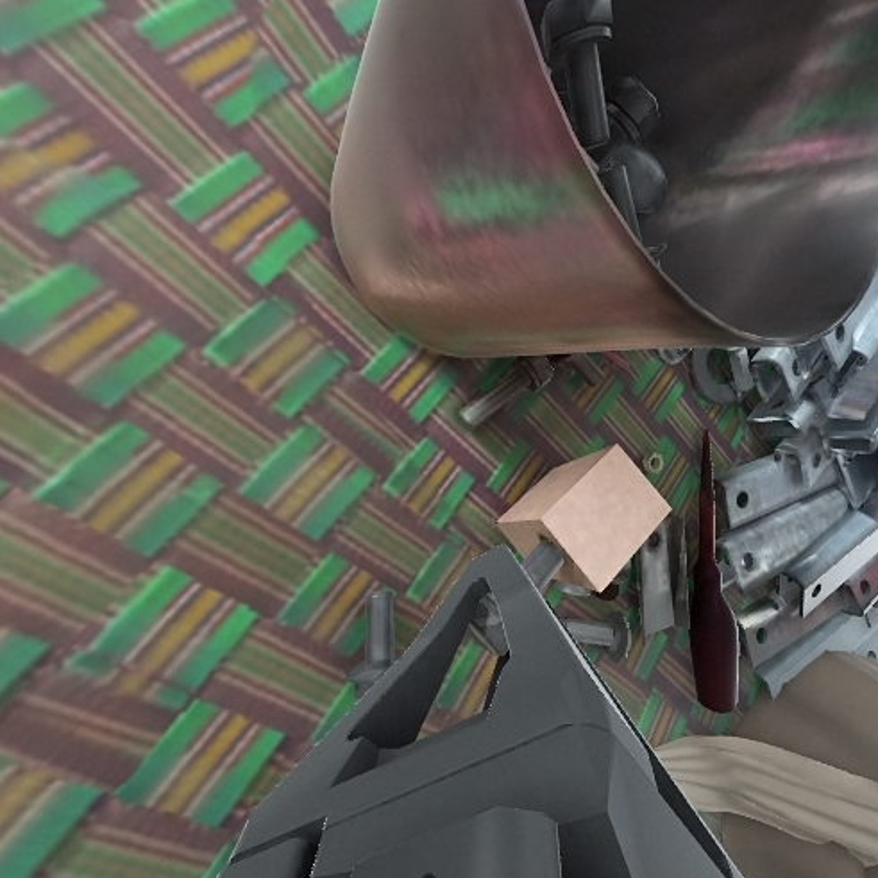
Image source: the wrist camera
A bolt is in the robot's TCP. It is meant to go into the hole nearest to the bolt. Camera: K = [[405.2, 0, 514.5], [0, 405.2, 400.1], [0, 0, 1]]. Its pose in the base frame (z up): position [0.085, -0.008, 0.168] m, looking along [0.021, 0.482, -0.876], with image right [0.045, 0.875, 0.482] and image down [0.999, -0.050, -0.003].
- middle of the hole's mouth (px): (551, 548)
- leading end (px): (554, 549)
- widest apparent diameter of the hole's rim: 38 px
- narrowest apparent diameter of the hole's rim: 9 px
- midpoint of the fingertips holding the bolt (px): (510, 583)
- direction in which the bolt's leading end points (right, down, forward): [0.67, -0.57, 0.48]
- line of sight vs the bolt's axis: 71.7°
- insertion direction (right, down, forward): [0.72, -0.56, 0.40]
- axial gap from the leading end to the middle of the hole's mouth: 2 mm
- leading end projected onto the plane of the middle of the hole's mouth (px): (557, 546)
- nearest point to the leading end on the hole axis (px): (548, 551)
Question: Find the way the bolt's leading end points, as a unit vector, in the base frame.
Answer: [-0.52, 0.85, -0.09]
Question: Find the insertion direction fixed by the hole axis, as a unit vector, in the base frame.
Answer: [-0.52, 0.85, 0.00]
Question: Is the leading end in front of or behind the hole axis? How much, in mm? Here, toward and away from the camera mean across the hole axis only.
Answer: Unclear from this view: probably between 15 mm in front and 3 mm in front. I'd look again from closer, or from another side.
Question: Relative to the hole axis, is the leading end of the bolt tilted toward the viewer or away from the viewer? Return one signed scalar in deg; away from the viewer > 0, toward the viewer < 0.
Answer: 4.2
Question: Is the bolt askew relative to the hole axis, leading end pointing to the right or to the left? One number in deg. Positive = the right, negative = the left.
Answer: -3.4
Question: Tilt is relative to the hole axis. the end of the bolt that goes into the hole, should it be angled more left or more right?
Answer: right
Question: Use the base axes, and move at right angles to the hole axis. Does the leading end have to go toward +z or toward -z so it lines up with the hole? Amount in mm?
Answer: 7 mm -z
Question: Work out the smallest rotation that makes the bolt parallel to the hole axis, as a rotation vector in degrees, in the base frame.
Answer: [5, 3, 0]
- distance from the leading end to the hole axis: 8 mm
